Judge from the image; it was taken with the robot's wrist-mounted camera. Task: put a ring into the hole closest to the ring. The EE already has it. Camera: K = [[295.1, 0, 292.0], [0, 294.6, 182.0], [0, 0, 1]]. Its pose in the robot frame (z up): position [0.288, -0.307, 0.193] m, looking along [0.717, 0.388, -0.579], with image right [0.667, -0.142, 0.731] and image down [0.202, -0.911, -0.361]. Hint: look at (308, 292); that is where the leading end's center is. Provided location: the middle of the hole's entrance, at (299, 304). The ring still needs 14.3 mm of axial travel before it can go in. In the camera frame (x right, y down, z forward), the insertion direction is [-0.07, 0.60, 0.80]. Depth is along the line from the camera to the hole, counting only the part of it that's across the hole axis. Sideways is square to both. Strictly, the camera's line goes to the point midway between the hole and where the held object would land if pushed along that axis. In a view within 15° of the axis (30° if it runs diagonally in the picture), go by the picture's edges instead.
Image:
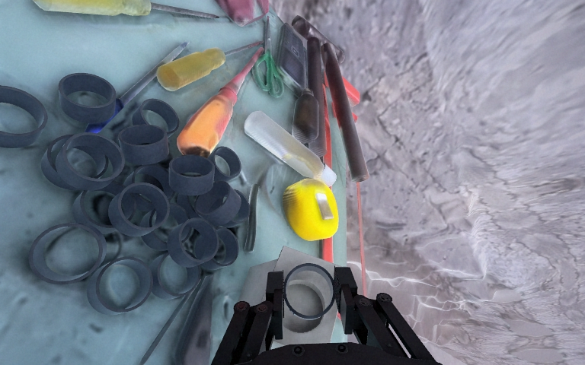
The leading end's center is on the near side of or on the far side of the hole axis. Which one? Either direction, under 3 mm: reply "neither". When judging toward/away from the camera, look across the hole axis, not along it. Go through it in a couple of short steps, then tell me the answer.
Leading end at (308, 292), hole at (299, 304)
Gap along the axis ≈ 14.3 mm
Pushed straight in, it lands at (305, 299)
Its miss has a component of 7.1 px to the far side
Scale that way ≈ 1.61 px/mm
Offset = 7.1 / 1.61 = 4.4 mm
Answer: far side

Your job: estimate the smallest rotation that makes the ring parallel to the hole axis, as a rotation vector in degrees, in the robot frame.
[-6, 6, -7]

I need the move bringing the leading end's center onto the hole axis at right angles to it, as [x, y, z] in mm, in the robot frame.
[-3.7, -2.5, -2.5]

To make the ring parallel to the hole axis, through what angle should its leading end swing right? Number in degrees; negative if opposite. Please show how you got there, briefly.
Leading end at (308, 292)
10 mm back along its center line: (309, 290)
If it were straight, that would be at (310, 287)
The difference has a component of 0.2 px left
At about 1.77 px/mm, that's 0.2 / 1.77 = 0.1 mm
Its back end leans asin(0.1 / 10) = 1° that way, so its leading end points right
Answer: -1

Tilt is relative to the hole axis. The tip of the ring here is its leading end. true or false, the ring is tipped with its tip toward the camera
false

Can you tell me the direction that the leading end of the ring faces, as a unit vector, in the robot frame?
[0.74, -0.07, -0.67]

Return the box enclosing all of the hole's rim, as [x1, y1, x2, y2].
[274, 279, 325, 332]

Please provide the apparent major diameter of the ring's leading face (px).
52

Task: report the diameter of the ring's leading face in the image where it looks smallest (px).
49

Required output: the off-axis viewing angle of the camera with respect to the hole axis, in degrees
16

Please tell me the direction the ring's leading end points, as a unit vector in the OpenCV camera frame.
[0.01, 0.45, 0.89]

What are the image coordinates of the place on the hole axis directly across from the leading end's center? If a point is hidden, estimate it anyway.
(302, 298)

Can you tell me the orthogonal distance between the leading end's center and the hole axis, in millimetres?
5.0
